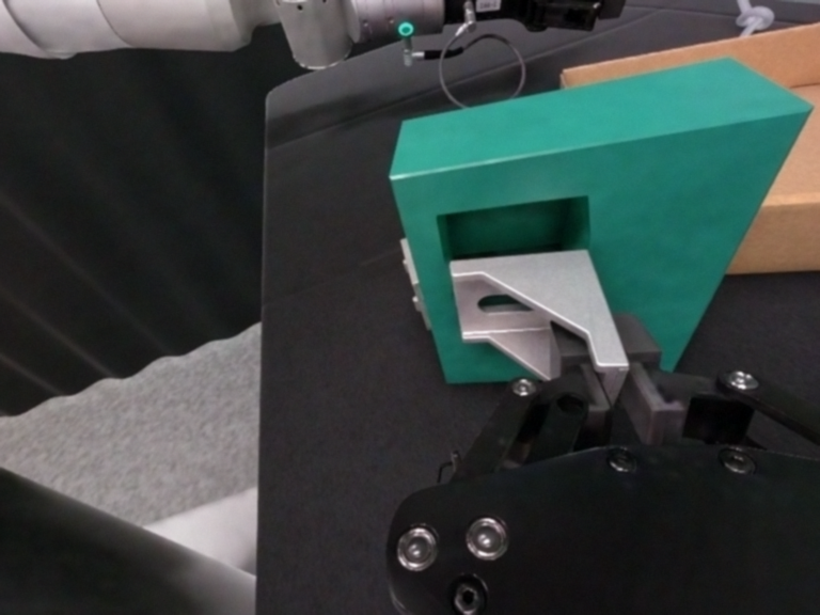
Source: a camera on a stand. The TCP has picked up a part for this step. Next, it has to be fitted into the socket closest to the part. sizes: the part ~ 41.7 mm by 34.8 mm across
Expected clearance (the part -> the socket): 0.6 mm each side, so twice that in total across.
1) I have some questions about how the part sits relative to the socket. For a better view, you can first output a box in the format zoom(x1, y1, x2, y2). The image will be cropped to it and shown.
zoom(350, 160, 610, 420)
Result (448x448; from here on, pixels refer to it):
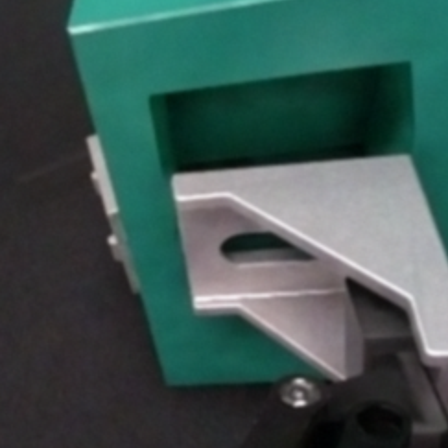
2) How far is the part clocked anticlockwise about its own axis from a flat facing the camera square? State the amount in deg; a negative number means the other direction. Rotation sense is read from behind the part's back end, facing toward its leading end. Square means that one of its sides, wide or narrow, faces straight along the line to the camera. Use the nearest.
-6
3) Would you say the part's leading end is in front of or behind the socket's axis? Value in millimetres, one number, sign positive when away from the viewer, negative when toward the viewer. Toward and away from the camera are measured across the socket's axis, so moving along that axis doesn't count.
+14.0
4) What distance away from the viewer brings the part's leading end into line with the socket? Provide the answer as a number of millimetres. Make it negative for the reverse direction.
-14.0
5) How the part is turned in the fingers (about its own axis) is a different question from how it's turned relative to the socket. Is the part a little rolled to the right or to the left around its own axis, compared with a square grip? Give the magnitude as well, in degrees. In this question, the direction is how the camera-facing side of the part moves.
0 degrees
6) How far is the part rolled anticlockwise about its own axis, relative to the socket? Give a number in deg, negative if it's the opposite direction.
0
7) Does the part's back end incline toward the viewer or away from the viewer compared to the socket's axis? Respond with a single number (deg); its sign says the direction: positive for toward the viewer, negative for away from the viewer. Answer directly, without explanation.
-1
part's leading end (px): (288, 222)
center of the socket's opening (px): (282, 164)
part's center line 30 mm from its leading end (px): (308, 356)
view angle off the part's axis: 47 degrees
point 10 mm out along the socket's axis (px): (288, 202)
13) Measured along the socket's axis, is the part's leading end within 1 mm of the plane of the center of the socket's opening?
yes
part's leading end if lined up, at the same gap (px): (282, 167)
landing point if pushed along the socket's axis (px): (288, 219)
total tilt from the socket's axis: 2 degrees
